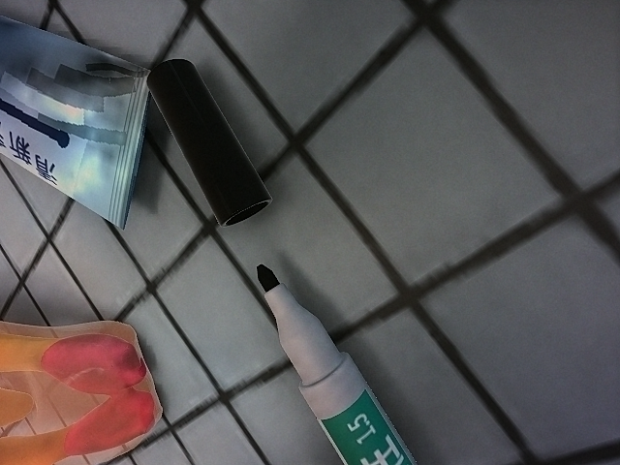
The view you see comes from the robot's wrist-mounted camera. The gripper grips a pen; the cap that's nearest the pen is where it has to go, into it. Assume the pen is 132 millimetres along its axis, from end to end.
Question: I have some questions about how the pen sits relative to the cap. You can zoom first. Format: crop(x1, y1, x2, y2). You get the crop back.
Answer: crop(140, 170, 330, 360)
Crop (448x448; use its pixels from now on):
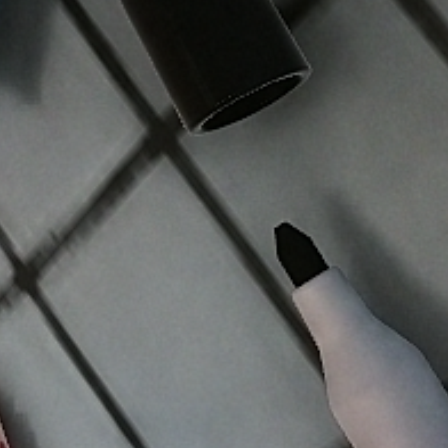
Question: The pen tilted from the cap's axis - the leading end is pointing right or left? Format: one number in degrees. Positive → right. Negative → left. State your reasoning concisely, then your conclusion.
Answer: Leading end at (279, 224)
20 mm back along its center line: (375, 379)
If it were straight, that would be at (367, 382)
The difference has a component of 8.8 px right
At about 9.22 px/mm, that's 8.8 / 9.22 = 1.0 mm
Its back end leans asin(1.0 / 20) = 3° that way, so its leading end points left
Final answer: -3
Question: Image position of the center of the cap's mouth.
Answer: (252, 103)
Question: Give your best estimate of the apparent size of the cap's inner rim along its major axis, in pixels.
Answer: 110 px
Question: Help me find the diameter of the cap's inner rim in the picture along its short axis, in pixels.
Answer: 18 px
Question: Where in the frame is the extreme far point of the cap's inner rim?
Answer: (255, 111)
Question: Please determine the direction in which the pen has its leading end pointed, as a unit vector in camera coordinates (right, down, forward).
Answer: [-0.53, -0.84, 0.08]
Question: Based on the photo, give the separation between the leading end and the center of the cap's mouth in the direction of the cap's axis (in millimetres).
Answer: 13.1 mm
